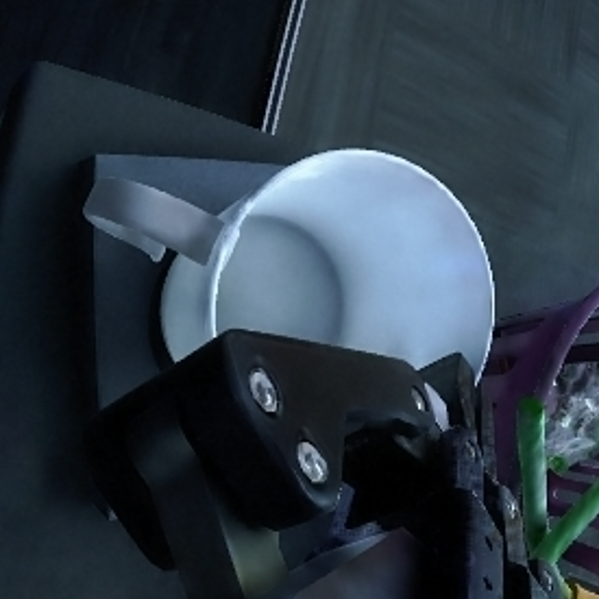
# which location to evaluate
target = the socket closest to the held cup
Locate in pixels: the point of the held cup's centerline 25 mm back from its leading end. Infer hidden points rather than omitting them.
(278, 309)
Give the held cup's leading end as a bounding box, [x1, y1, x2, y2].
[160, 214, 337, 404]
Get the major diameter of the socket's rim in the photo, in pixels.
193
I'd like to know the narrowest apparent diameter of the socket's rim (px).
164
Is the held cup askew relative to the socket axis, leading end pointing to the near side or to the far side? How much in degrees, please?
12° to the far side
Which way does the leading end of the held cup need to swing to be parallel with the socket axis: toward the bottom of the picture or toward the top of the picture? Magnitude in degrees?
2° up
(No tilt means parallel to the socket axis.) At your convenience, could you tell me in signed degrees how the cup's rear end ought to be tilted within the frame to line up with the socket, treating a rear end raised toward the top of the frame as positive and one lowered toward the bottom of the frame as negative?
-2°
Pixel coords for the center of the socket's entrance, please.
(237, 317)
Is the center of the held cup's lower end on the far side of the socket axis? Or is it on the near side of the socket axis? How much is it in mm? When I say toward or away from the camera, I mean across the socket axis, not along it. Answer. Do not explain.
0 mm
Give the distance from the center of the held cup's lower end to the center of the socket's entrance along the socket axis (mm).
10
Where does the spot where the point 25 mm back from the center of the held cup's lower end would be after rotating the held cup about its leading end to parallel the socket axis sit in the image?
(293, 315)
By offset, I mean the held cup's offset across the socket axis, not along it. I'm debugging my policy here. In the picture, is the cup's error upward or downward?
Upward
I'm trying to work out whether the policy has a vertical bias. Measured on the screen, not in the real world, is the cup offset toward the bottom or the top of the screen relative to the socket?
Top
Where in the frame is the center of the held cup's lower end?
(252, 309)
